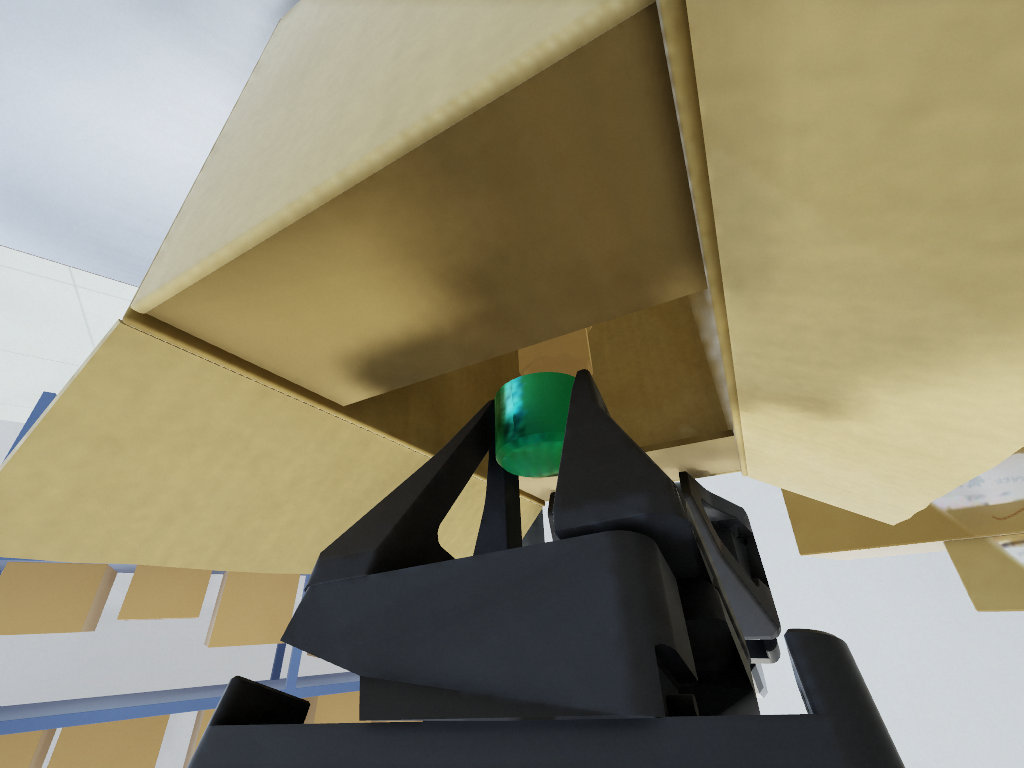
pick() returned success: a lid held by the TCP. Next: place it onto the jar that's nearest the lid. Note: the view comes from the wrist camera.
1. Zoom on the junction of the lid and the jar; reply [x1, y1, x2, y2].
[450, 300, 630, 480]
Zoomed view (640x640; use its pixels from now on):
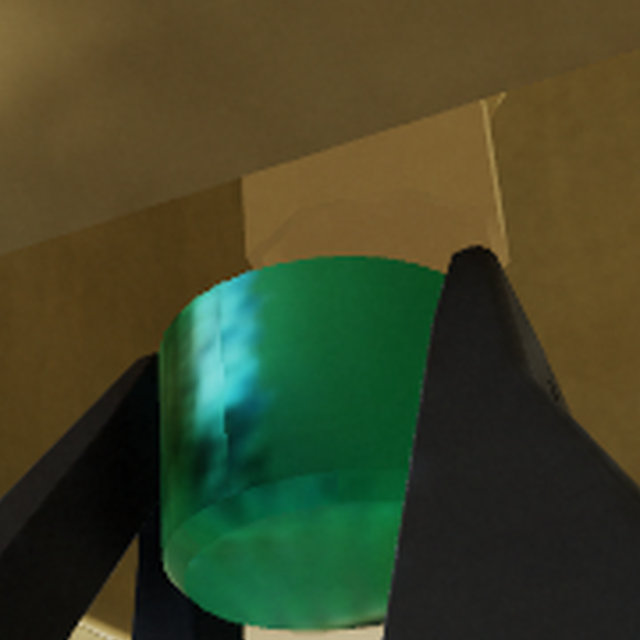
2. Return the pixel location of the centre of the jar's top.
(379, 261)
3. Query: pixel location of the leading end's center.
(324, 350)
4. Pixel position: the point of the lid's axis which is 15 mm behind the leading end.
(340, 490)
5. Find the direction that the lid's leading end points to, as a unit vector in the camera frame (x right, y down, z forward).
[-0.06, -0.82, 0.56]
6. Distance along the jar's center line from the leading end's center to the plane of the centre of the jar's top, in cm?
1.04 cm
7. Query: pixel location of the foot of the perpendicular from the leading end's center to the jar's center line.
(388, 353)
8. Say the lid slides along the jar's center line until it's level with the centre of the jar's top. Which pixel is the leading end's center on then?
(317, 257)
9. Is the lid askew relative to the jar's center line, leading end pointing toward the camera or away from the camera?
away
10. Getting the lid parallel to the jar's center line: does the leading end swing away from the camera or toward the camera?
toward
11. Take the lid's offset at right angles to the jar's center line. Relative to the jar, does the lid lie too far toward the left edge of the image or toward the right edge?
It lies too far toward the left edge.
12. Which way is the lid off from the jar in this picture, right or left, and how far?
Left, 6.1 mm
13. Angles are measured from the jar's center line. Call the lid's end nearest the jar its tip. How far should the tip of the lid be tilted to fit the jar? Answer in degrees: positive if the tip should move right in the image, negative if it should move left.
+2.1°
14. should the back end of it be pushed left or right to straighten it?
left
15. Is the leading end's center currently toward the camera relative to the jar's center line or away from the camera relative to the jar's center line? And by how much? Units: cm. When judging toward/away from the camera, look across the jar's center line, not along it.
0.18 cm toward
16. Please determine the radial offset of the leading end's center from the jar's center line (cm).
0.64
